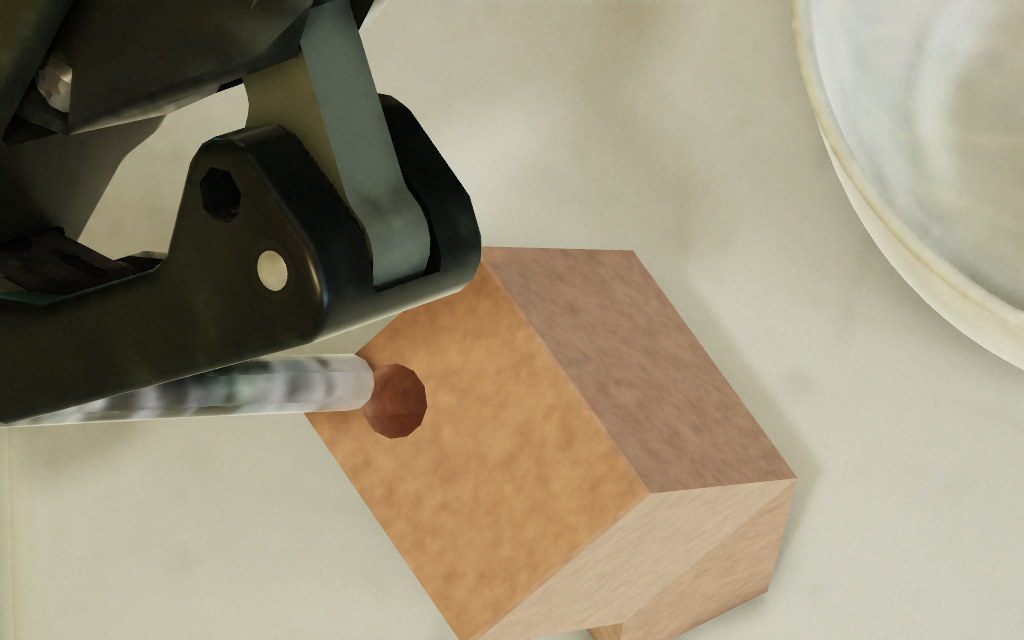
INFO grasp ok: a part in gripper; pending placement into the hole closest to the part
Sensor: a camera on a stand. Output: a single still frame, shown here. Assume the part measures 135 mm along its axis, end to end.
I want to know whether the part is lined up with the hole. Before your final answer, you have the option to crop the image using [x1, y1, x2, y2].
[260, 280, 490, 510]
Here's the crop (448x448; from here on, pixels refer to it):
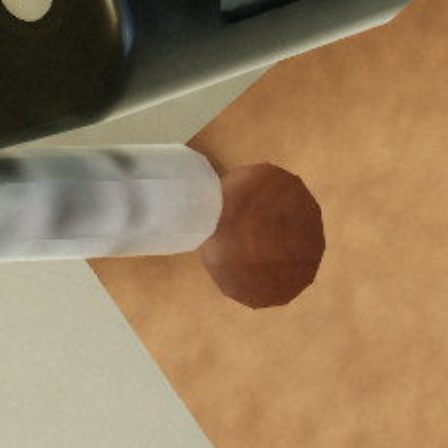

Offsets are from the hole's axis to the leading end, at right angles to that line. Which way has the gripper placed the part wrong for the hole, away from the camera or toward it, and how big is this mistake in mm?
Away from the camera, 4.4 mm.

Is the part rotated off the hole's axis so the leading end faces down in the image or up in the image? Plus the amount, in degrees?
0°

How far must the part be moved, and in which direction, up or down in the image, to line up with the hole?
3.1 mm down

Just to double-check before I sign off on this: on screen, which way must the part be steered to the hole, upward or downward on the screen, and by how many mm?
Downward, 3.1 mm

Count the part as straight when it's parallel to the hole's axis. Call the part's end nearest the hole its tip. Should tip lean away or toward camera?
away

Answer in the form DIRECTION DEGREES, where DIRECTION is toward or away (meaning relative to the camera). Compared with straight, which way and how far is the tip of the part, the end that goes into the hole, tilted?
toward 7
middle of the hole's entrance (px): [261, 235]
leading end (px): [185, 198]
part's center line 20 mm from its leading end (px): [29, 205]
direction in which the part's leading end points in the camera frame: [0.54, -0.01, 0.84]
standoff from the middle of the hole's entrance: 3.7 mm
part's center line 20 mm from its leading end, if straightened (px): [55, 203]
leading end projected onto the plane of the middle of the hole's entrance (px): [208, 197]
